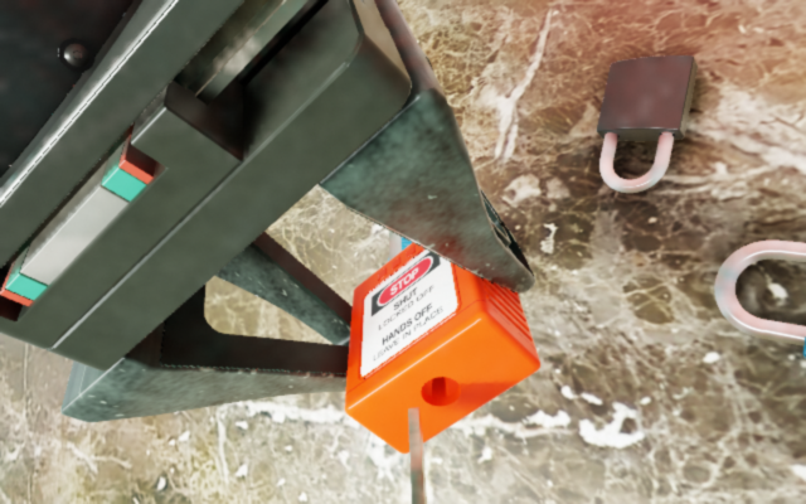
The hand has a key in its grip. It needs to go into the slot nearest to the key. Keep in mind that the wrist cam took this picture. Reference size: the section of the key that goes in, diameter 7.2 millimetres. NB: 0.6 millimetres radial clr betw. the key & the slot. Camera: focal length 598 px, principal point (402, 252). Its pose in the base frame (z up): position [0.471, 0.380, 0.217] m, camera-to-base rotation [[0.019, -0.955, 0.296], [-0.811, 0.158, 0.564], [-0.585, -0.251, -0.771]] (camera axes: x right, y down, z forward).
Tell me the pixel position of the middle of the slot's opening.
(441, 391)
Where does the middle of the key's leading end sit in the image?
(414, 412)
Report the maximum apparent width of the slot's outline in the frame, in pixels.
40
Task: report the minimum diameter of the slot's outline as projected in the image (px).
29
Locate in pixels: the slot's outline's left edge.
(420, 393)
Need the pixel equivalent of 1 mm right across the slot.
4.8
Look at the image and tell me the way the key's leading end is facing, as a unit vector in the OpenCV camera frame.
[-0.02, -0.46, 0.89]
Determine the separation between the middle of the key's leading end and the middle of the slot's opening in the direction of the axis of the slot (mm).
5
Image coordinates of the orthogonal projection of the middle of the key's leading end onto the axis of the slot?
(443, 411)
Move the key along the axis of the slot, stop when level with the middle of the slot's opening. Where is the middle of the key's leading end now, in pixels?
(413, 392)
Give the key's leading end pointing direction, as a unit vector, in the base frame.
[0.70, 0.44, -0.56]
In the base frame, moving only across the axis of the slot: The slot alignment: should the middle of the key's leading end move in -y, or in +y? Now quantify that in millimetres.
5 mm -y
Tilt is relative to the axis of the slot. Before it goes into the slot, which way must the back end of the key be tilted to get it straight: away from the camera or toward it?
The back end must be tilted 4° away from the camera.
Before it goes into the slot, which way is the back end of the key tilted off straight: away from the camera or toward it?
The back end is tilted 4° toward the camera.
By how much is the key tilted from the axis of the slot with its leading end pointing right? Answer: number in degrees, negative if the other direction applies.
0
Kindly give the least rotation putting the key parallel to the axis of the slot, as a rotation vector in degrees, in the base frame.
[1, -3, -2]
